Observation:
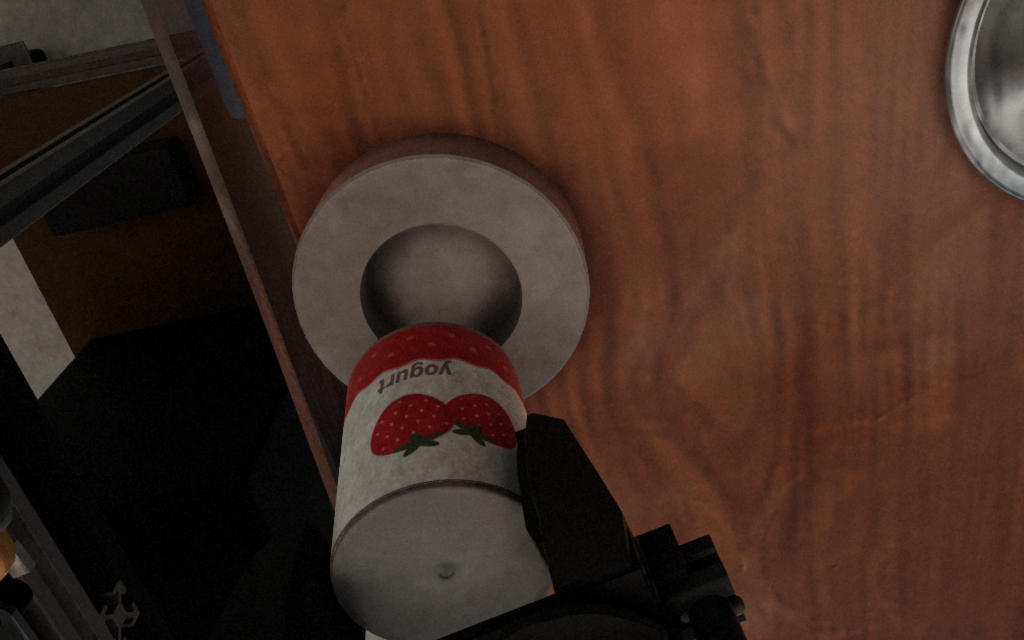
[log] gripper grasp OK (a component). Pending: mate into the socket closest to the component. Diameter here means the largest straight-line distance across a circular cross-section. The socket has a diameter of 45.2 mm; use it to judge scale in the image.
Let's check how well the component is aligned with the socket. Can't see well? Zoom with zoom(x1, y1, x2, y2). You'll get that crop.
zoom(190, 150, 680, 640)
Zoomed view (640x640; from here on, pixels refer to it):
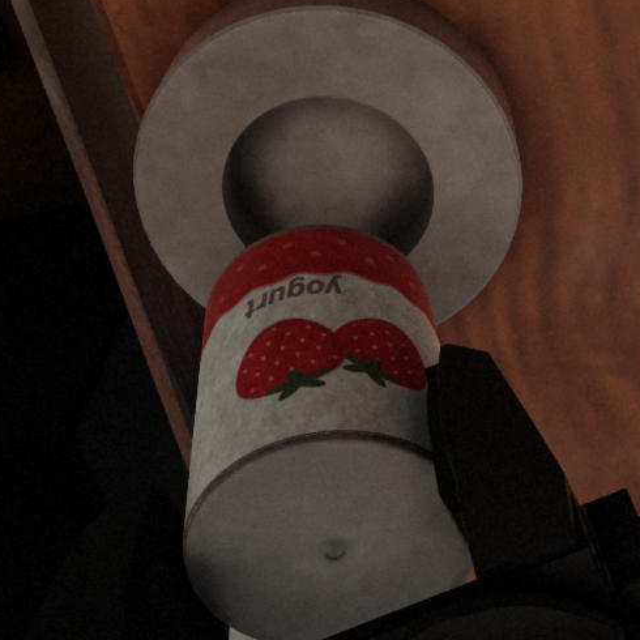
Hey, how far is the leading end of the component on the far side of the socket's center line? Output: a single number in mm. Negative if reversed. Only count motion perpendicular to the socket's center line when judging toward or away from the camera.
12.2
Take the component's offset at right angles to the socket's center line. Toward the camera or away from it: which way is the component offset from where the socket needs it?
Away
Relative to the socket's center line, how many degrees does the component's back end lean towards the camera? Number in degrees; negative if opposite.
-0.5
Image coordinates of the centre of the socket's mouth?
[328, 194]
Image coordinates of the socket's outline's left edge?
[222, 178]
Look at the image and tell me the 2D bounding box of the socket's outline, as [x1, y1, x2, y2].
[222, 96, 433, 284]
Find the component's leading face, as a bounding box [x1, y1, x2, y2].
[206, 223, 427, 404]
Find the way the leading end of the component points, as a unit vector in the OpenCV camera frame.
[-0.12, -0.51, 0.85]
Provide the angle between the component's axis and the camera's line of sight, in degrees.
35.5
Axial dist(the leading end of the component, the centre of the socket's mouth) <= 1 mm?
no
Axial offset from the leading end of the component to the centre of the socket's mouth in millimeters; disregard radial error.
28.6 mm
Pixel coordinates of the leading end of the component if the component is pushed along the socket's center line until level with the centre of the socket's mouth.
[329, 244]
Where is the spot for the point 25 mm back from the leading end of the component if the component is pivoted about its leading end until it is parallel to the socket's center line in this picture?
[307, 397]
